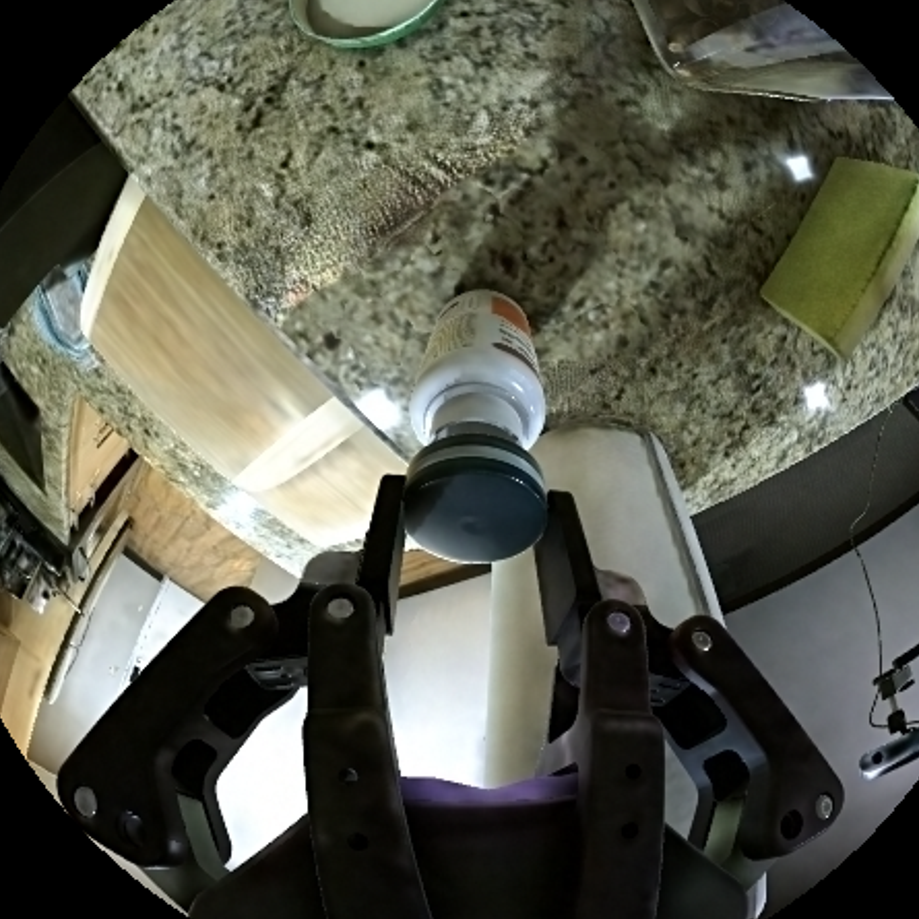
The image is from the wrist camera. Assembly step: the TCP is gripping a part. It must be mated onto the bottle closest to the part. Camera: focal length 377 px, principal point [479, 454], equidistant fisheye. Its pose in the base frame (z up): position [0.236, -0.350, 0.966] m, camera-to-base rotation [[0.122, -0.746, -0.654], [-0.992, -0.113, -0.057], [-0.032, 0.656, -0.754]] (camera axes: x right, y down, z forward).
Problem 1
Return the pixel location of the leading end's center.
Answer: [474, 488]

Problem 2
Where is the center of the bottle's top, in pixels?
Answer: [474, 458]

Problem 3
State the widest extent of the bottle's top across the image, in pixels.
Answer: 99

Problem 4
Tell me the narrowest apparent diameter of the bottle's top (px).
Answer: 74

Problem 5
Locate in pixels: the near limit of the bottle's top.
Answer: [476, 417]

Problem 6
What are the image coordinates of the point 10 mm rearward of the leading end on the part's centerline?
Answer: [473, 514]

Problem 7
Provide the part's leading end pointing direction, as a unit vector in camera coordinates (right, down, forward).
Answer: [0.03, -0.65, 0.76]

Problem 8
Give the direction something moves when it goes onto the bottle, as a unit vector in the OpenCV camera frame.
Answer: [0.03, -0.66, 0.75]

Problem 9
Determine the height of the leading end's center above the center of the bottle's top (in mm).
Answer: 14.6

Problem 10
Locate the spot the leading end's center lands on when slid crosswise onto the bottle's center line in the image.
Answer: [472, 491]

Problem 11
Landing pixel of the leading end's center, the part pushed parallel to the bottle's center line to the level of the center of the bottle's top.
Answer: [476, 454]

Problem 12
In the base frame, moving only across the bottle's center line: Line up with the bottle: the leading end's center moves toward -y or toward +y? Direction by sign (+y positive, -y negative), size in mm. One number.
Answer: 0.4

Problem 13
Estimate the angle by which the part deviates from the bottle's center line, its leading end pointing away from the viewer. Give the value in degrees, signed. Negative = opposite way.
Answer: 0.7

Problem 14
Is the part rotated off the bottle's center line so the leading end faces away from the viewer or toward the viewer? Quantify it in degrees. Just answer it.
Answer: 0.7° away

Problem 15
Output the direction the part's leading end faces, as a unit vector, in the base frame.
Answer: [-0.01, 0.00, -1.00]

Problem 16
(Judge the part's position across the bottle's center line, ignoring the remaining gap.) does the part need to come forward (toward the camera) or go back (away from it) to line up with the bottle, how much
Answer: back, 1.6 mm

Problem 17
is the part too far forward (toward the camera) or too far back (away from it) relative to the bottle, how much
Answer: too far forward, 1.6 mm

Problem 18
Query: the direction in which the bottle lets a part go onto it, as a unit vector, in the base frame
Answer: [0.00, 0.00, -1.00]

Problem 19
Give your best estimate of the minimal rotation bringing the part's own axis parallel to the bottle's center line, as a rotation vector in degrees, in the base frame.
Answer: [0, -1, 0]
